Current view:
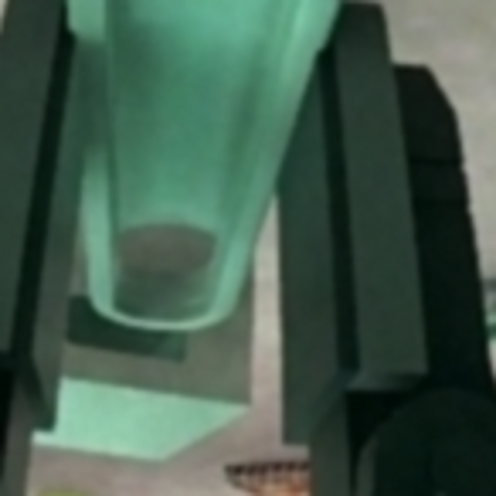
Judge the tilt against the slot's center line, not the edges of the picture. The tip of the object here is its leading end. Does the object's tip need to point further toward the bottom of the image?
No

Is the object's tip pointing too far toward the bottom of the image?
Yes

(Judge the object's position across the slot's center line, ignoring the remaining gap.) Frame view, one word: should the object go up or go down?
up

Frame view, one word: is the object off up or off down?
down

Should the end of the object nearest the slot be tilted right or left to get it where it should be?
left

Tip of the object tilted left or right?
Right

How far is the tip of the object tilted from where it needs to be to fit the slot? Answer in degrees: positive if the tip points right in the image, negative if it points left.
+15°
